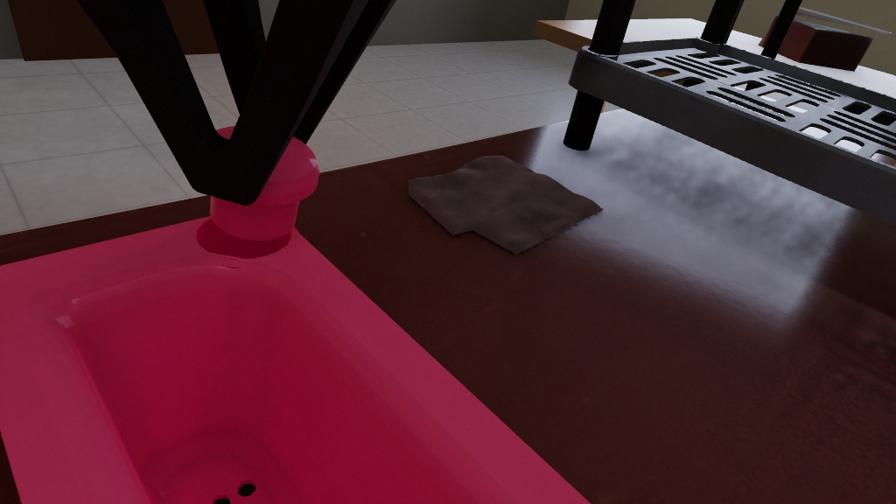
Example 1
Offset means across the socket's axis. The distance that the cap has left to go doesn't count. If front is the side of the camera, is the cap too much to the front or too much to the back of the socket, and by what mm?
Too much to the back, 4 mm.
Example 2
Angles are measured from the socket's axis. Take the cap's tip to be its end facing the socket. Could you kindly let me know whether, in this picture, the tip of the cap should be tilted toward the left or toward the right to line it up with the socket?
The tip should be tilted toward the right.
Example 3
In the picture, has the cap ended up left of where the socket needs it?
No
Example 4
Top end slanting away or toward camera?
toward
